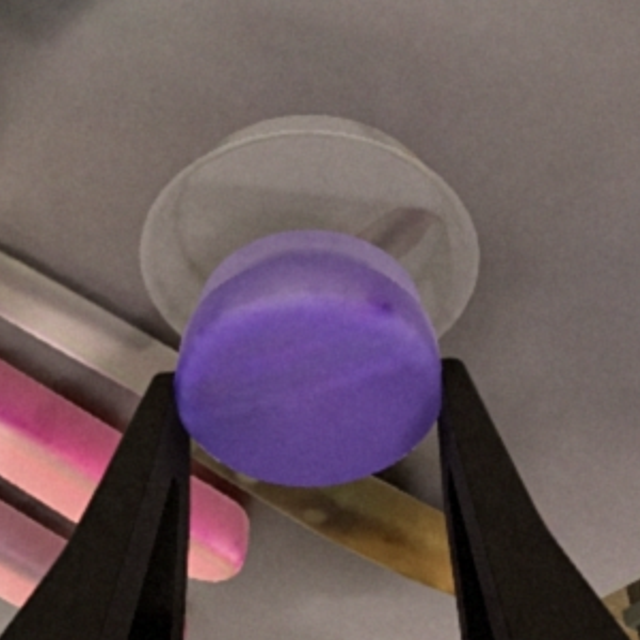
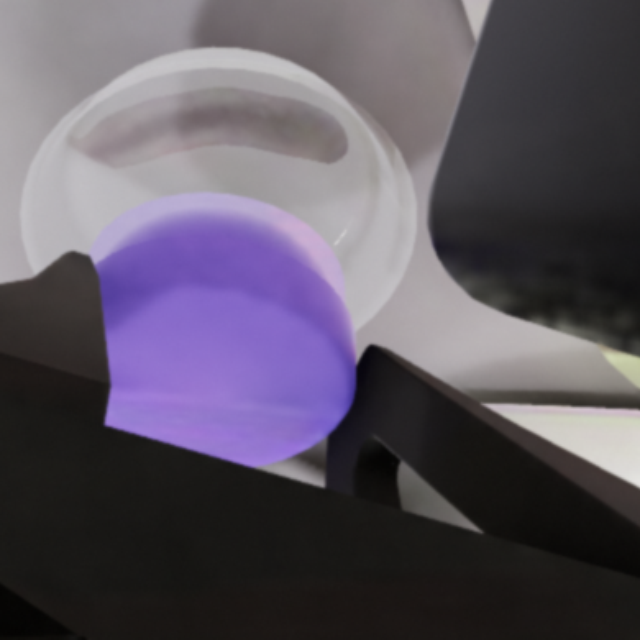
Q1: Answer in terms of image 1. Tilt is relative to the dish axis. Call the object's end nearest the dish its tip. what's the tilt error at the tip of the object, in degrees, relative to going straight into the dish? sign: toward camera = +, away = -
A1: -7°
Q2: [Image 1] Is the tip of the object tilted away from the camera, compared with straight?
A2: Yes
